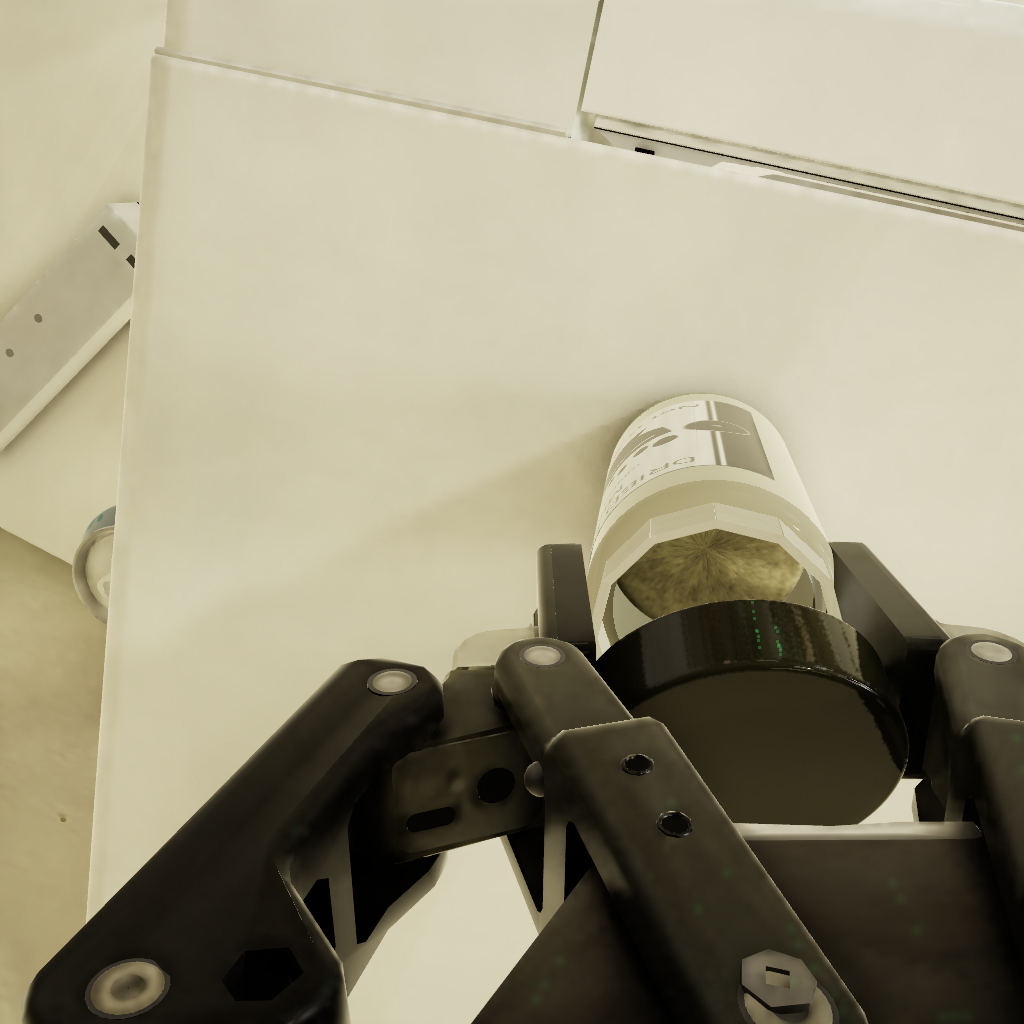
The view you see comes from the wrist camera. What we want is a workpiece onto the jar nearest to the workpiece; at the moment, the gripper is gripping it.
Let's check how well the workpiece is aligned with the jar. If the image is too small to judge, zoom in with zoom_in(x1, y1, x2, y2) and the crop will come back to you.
zoom_in(430, 340, 1020, 930)
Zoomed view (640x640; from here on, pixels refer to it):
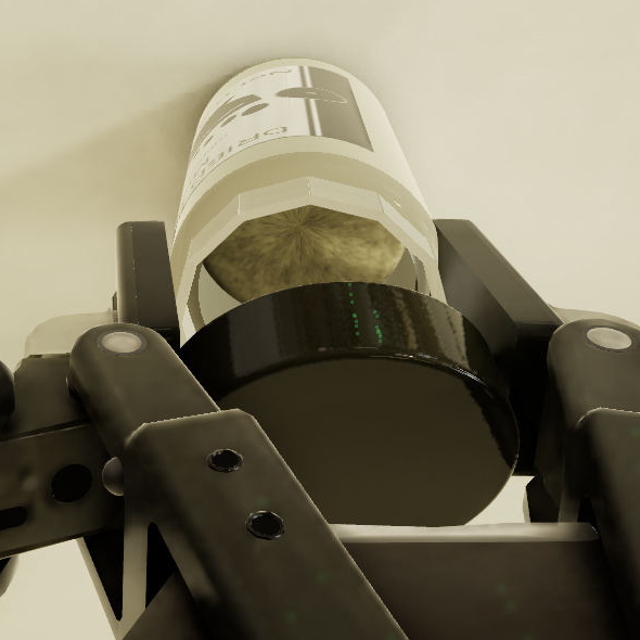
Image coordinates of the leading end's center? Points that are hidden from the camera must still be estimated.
(323, 399)
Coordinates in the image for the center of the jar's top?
(309, 325)
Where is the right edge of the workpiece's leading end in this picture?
(494, 377)
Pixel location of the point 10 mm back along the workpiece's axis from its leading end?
(336, 461)
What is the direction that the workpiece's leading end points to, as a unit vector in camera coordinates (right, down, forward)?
[0.00, -0.64, 0.77]
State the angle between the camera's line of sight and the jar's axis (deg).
25.1 degrees
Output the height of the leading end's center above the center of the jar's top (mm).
10.7 mm
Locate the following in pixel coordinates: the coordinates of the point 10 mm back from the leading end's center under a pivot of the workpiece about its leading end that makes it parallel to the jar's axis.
(327, 438)
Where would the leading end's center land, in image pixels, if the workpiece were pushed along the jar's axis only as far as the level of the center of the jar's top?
(319, 362)
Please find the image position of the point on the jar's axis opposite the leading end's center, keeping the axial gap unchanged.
(312, 360)
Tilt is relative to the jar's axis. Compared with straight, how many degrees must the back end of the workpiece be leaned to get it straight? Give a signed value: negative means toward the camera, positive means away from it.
-22.6°
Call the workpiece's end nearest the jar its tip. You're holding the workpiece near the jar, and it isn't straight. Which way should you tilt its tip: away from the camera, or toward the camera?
away
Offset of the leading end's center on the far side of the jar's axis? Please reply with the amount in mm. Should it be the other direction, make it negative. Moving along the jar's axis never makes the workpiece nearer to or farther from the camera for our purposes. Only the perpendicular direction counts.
+5.9
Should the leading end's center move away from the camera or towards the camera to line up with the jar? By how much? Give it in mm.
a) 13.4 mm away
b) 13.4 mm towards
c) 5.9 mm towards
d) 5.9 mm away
c
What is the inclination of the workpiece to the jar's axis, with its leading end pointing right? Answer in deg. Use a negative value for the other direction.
-4.3
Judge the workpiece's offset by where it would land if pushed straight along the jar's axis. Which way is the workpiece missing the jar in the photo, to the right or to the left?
It's missing it to the right.
